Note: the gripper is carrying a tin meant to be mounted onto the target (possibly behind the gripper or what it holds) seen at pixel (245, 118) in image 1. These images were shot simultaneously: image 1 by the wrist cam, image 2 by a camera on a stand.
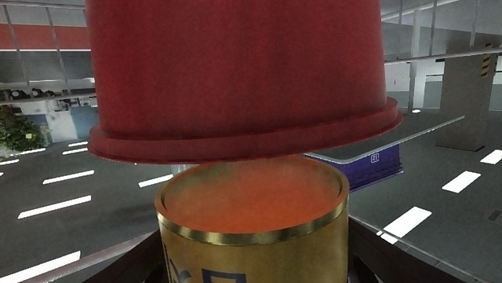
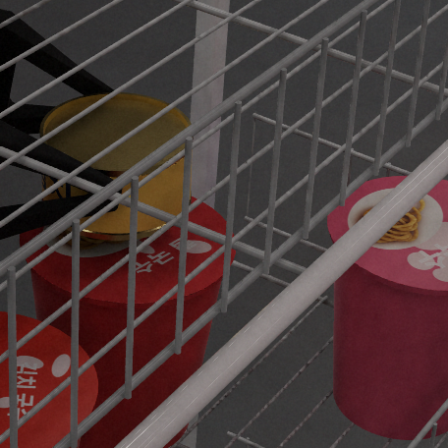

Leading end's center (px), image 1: [251, 179]
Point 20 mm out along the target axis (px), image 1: [249, 164]
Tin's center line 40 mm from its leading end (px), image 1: [258, 263]
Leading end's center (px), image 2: [116, 198]
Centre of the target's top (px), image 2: [128, 238]
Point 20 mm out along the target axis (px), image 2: [130, 206]
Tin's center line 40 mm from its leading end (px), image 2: [117, 130]
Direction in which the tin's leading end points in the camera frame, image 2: [-0.09, 0.81, 0.57]
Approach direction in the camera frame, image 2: [-0.12, 0.82, 0.56]
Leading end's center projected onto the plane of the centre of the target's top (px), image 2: [115, 237]
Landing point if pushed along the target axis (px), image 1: [245, 120]
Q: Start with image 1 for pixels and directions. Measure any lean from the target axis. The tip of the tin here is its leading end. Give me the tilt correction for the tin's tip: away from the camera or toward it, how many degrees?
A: Toward the camera, 2°
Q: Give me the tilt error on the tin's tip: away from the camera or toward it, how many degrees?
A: Away from the camera, 2°
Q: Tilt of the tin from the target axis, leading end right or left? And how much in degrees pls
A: Right, 1°
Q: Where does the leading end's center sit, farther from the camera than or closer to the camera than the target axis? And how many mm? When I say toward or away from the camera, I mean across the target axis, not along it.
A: Closer, 6.9 mm
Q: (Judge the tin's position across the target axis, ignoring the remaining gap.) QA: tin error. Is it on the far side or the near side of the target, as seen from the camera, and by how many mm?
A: Near side, 6.9 mm
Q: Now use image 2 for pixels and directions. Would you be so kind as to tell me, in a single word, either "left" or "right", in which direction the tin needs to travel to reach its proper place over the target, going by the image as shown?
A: right
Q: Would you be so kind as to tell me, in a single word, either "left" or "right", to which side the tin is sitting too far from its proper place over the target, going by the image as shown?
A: left
